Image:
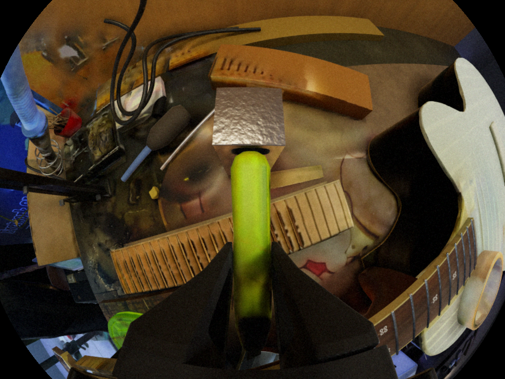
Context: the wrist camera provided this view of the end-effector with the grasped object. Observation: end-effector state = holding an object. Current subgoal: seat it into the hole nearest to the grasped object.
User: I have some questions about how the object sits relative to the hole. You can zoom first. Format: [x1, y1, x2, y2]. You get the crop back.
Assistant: [130, 120, 310, 300]
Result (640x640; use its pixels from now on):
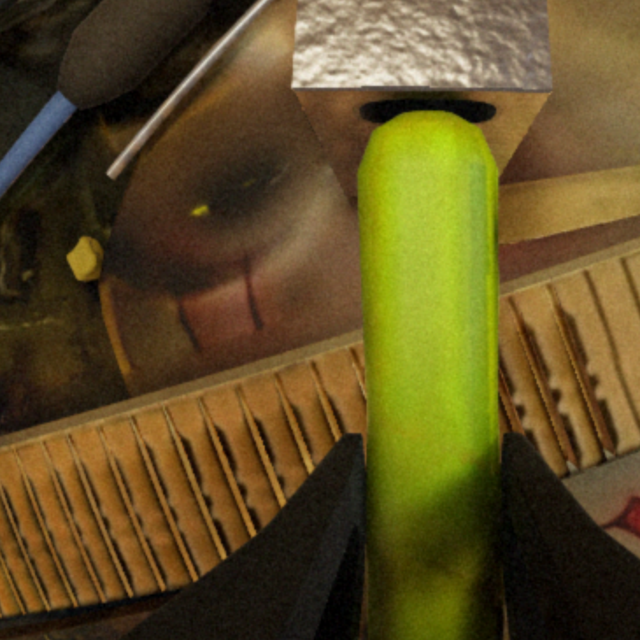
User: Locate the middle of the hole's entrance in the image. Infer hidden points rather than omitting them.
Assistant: (427, 112)
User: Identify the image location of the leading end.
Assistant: (426, 118)
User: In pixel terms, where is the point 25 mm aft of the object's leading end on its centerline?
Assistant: (429, 260)
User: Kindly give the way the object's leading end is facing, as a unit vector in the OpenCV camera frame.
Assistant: [-0.02, -0.99, 0.13]
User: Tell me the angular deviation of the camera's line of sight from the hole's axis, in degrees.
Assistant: 72
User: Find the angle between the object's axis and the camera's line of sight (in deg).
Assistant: 71
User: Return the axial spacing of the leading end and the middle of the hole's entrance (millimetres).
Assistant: 2.4
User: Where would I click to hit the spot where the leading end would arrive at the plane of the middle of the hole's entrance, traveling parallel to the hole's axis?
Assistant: (426, 105)
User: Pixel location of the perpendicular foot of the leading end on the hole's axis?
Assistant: (427, 125)
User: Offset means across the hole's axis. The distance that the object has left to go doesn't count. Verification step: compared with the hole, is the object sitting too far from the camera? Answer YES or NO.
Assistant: NO
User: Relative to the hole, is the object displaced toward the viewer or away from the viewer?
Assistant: Toward the viewer
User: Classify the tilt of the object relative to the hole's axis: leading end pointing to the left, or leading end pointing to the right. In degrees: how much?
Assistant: 1° left
